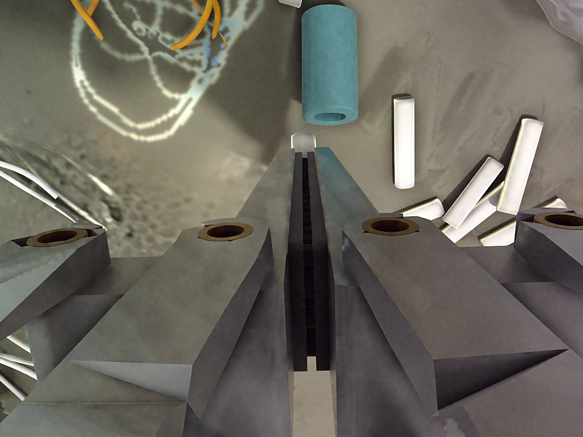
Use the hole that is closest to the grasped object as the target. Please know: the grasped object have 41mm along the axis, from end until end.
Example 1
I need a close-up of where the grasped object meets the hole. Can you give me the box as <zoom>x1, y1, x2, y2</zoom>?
<zoom>200, 60, 350, 210</zoom>
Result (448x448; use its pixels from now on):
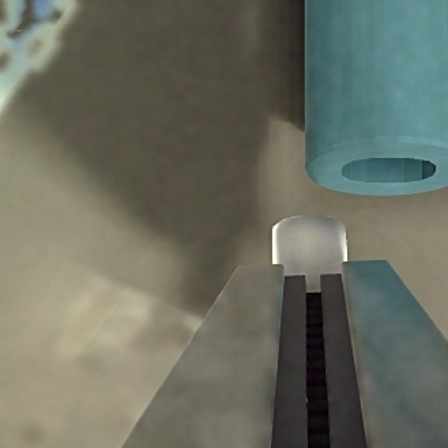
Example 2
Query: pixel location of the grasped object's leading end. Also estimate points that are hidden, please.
(308, 228)
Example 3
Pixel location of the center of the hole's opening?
(388, 170)
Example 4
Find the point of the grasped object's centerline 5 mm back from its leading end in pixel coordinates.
(310, 269)
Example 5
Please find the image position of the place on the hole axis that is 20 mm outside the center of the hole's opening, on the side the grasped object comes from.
(390, 349)
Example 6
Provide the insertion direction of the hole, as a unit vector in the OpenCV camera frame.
[0.00, -0.99, 0.11]
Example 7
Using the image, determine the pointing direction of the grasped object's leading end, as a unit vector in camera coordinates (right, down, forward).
[-0.03, -0.94, 0.35]
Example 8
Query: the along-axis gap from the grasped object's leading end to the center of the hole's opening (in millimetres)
7.6
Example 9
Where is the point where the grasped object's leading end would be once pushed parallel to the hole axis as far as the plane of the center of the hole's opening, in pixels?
(308, 158)
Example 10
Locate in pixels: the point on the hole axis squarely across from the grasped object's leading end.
(389, 238)
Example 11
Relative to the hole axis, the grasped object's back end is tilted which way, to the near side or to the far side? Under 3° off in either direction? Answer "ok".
Near side
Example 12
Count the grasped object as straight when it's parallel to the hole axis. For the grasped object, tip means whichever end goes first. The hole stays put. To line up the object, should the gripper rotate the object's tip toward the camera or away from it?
Rotate the tip 14° toward the camera.
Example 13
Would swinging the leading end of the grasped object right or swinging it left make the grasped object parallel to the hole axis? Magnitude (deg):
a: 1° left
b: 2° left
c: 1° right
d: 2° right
d
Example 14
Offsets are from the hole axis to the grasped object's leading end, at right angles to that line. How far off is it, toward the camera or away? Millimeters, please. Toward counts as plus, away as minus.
+4.5 mm
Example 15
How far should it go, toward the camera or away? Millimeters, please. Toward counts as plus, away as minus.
-4.5 mm
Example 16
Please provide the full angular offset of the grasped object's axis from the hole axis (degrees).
14
